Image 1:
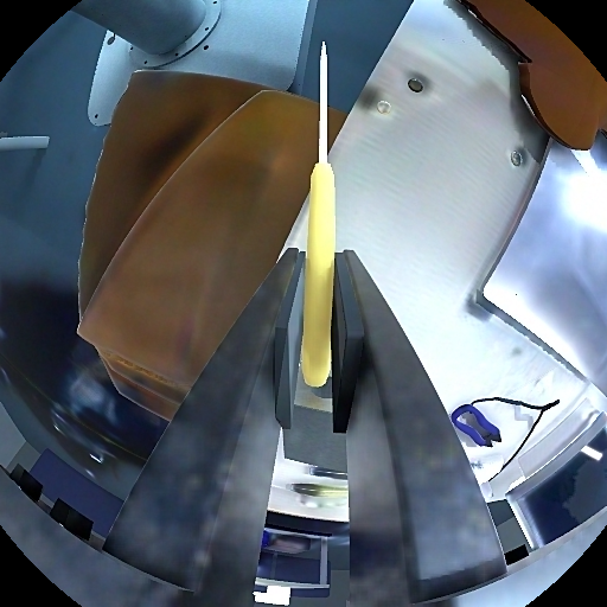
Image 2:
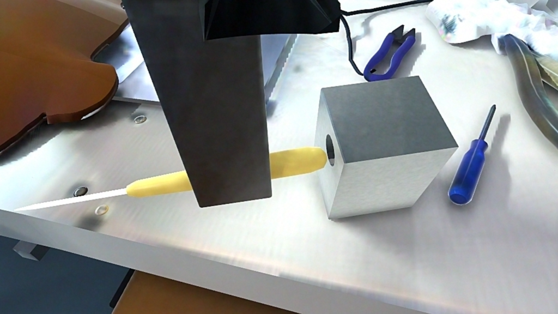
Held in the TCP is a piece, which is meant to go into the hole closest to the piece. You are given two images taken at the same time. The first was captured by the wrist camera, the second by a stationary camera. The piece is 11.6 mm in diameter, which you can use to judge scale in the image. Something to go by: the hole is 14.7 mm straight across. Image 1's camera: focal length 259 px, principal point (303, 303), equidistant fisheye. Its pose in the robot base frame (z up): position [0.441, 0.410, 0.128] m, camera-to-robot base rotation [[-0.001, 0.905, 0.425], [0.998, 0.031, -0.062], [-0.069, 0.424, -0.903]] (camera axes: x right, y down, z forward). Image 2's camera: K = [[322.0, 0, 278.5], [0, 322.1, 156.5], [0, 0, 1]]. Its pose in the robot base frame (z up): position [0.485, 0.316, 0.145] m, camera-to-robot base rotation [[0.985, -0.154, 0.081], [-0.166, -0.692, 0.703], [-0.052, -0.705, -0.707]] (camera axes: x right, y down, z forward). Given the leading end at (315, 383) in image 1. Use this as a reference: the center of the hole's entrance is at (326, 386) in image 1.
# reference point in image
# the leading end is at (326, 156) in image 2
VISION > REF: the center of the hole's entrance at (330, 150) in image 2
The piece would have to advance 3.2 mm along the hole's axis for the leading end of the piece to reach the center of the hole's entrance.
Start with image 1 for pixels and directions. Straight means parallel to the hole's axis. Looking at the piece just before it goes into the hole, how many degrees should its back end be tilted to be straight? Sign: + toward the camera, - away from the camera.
+2°
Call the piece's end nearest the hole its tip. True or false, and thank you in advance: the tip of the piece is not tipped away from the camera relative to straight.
True
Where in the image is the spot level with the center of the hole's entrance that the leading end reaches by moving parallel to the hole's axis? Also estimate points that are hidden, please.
(314, 388)
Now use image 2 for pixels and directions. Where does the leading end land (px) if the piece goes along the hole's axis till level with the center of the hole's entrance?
(333, 155)
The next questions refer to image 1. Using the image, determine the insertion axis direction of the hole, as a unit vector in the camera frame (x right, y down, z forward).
[-0.02, 0.90, 0.43]
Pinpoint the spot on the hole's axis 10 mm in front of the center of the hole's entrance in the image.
(328, 369)
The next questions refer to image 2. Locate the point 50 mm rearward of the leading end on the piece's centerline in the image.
(210, 176)
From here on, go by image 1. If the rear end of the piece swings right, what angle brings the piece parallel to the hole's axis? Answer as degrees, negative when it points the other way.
1
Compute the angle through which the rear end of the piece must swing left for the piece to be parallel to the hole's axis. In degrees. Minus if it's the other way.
-1
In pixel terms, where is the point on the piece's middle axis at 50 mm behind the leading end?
(320, 267)
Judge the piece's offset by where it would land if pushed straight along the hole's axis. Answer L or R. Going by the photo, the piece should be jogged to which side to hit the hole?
R
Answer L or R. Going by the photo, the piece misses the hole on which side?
L
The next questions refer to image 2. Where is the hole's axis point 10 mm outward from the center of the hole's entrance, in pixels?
(308, 153)
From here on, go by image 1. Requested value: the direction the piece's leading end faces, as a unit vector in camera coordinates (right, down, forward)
[-0.01, 0.92, 0.40]
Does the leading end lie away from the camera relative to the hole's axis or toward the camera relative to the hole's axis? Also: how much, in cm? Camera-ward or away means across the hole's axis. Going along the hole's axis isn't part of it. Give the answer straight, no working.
Toward, 0.2 cm
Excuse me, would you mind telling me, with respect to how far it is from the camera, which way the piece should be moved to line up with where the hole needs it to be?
Farther from the camera
